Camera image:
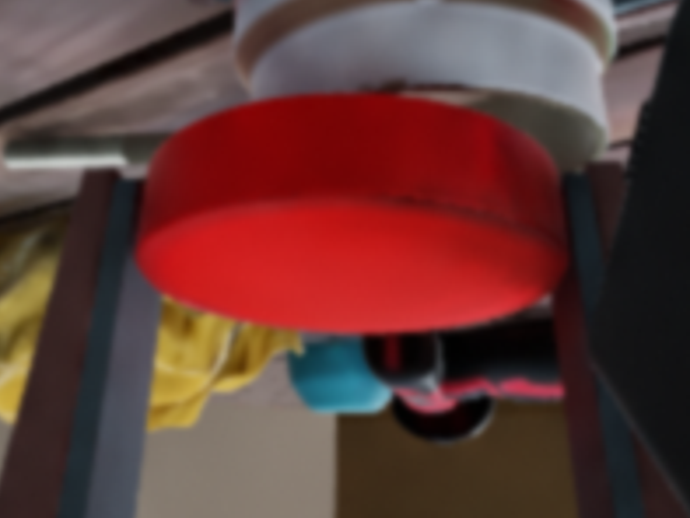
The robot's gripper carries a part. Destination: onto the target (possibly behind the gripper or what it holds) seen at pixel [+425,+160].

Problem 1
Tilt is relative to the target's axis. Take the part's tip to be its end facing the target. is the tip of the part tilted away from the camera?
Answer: yes
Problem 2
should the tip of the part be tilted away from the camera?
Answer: no
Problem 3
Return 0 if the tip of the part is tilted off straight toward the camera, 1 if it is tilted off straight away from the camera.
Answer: 1
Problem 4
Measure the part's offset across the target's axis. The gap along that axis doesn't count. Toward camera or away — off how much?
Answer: 3.2 mm toward the camera.
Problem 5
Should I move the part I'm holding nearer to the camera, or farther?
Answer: I should move it farther.
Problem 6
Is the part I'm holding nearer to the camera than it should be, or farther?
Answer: It's nearer than it should be.
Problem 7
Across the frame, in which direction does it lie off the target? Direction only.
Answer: left
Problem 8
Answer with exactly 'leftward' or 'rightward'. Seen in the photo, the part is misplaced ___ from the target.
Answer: leftward
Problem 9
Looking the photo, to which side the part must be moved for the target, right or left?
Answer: Right
